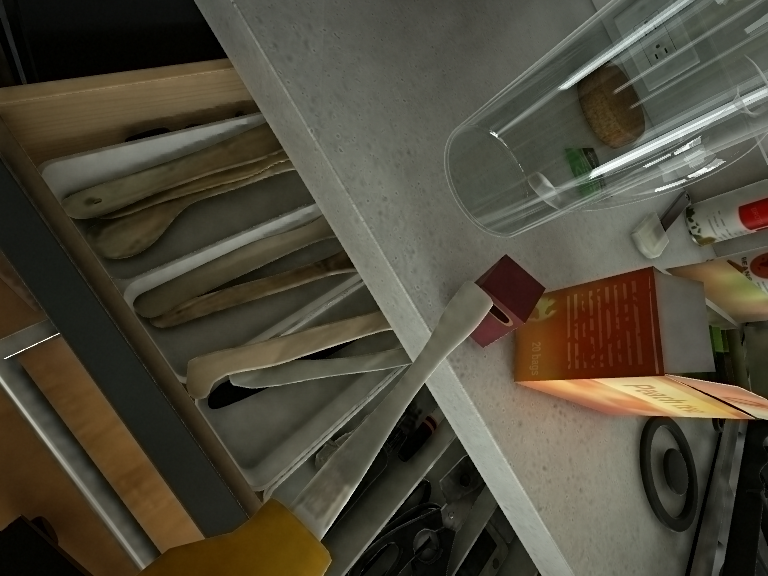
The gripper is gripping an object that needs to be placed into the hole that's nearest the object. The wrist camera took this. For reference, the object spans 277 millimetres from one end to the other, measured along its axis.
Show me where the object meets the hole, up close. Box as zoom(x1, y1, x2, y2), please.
zoom(370, 210, 570, 410)
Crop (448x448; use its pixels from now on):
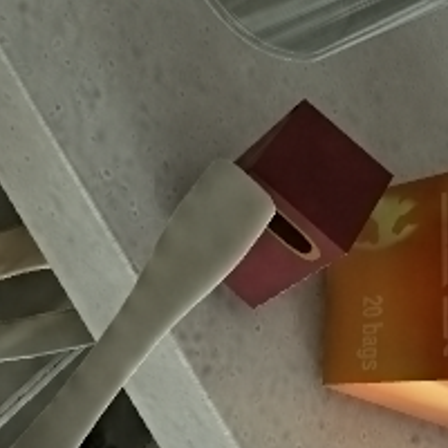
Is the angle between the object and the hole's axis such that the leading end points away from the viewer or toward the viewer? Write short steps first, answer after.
Leading end at [247, 182]
50 mm back along its center line: [165, 291]
If it were straight, that would be at [157, 301]
The difference has a component of 11.7 px toward the viewer
At about 2.28 px/mm, that's 11.7 / 2.28 = 5.1 mm
Its rear end leans asin(5.1 / 50) = 6° that way, so its leading end points away from the viewer
Answer: Away
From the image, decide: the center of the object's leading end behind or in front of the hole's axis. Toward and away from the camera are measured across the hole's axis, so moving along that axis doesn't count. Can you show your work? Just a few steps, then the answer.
Leading end at [247, 182], hole at [278, 224]
Gap along the axis ≈ 5.8 mm
Pushed straight in, it lands at [256, 170]
Its miss has a component of 33.1 px toward the viewer
Scale that way ≈ 2.39 px/mm
Offset = 33.1 / 2.39 = 13.8 mm
Answer: In front
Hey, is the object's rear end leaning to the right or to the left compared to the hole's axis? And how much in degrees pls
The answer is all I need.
1 degree right
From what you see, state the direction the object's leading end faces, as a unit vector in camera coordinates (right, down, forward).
[0.56, -0.53, 0.64]
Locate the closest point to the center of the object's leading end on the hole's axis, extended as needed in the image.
[270, 237]
